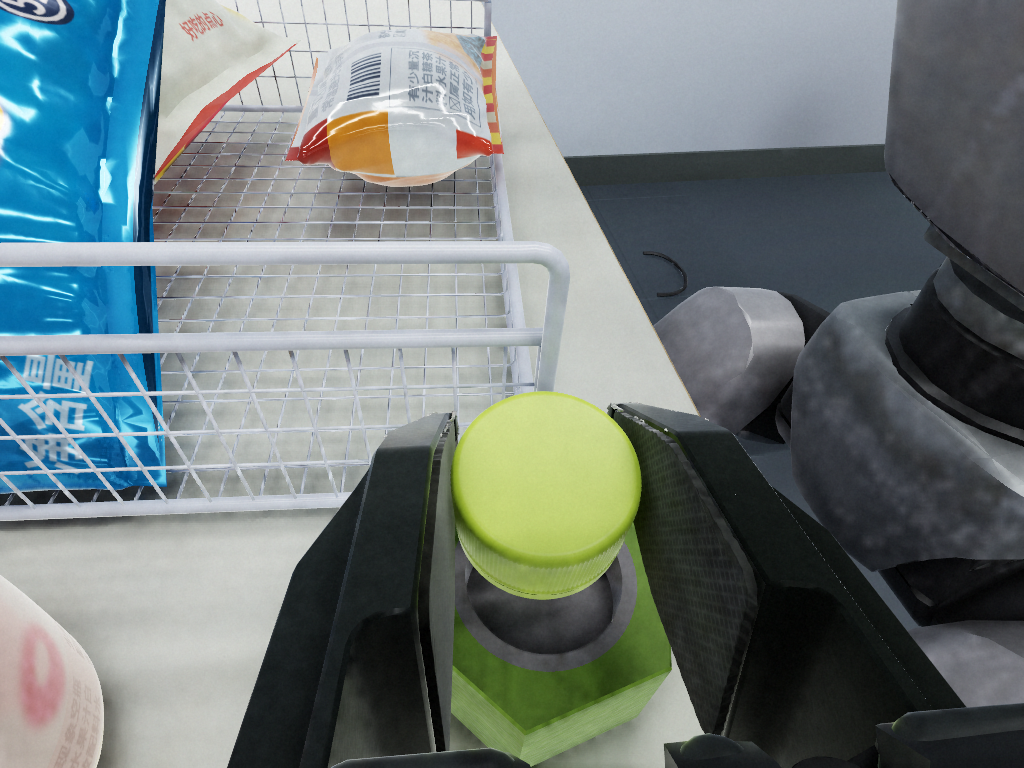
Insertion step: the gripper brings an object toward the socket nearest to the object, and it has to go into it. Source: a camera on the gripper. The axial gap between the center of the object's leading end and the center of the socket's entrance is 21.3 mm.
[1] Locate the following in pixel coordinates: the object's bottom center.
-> [539, 513]

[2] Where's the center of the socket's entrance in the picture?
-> [543, 572]

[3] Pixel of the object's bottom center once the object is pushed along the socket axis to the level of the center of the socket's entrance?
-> [531, 568]

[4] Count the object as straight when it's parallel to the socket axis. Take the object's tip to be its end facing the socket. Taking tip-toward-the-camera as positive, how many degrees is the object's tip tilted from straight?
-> -10 degrees

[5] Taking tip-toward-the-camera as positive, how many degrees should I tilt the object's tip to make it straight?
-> 10 degrees
